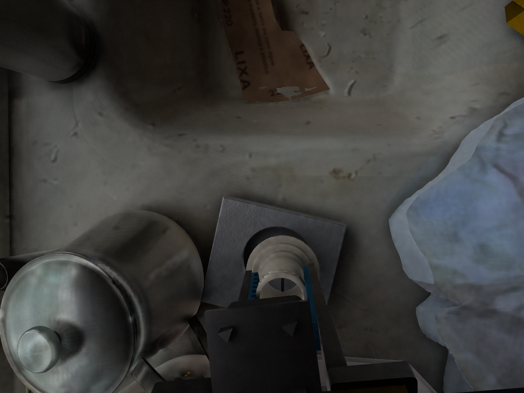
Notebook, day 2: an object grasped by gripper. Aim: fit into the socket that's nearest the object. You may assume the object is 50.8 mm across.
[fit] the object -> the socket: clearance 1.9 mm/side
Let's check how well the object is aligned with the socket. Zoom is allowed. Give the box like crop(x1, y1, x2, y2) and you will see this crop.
crop(210, 170, 380, 340)
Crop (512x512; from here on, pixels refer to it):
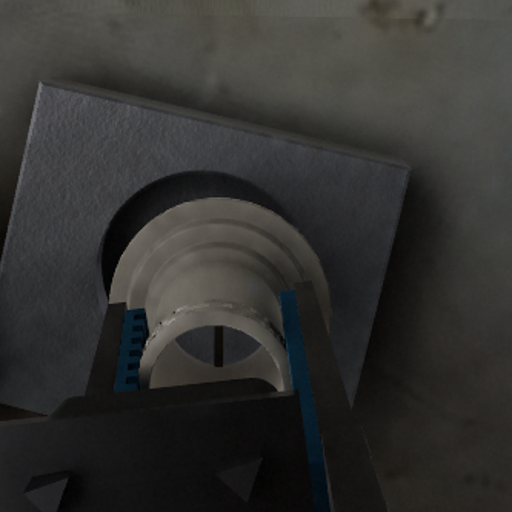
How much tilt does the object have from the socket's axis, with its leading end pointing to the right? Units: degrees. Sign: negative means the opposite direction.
-0.3
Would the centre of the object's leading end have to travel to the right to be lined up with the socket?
No
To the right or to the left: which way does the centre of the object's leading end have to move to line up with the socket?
Left
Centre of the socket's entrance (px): (202, 277)
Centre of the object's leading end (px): (219, 307)
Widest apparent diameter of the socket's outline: 217 px
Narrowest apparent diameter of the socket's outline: 211 px
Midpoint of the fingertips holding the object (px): (214, 332)
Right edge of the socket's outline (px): (310, 290)
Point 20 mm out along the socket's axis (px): (199, 300)
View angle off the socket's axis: 15.0 degrees
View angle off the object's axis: 15.6 degrees
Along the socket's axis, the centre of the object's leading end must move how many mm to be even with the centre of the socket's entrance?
Unclear when looking along the axis: probably 11 to 37 mm. A look from the side would settle it.
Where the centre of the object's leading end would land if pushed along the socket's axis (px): (220, 281)
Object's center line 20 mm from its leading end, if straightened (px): (217, 334)
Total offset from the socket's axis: 4.8 mm
